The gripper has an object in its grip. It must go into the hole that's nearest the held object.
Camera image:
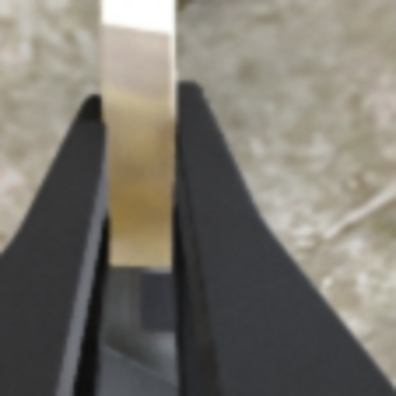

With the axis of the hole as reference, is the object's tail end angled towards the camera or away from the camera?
towards
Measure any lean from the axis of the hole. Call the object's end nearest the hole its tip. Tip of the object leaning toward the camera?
No
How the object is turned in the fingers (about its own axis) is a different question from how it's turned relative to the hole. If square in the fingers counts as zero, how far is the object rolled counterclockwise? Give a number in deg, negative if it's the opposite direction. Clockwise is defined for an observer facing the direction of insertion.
-0.7
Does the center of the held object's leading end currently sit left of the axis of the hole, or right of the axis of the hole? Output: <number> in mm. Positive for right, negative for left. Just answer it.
-7.3
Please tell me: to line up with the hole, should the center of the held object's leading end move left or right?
right
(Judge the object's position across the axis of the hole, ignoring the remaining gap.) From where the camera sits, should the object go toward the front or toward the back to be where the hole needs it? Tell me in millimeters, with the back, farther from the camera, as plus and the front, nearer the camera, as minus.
-3.8 mm
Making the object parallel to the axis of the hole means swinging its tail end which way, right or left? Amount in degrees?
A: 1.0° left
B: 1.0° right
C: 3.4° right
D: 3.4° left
C
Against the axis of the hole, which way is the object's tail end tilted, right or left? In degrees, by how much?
left, 3.4°
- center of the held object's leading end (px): x=143, y=245
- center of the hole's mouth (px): x=182, y=302
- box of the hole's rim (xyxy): [138, 271, 227, 335]
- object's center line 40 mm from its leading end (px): x=139, y=44
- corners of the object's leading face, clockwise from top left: x=109, y=221, x=178, y=222, x=178, y=270, x=106, y=269
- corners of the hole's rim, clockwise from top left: x=139, y=271, x=223, y=276, x=227, y=335, x=138, y=331
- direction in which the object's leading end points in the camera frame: [-0.02, 0.65, 0.76]
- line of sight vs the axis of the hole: 42.2°
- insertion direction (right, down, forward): [-0.09, 0.74, 0.67]
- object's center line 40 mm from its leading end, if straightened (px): x=162, y=22
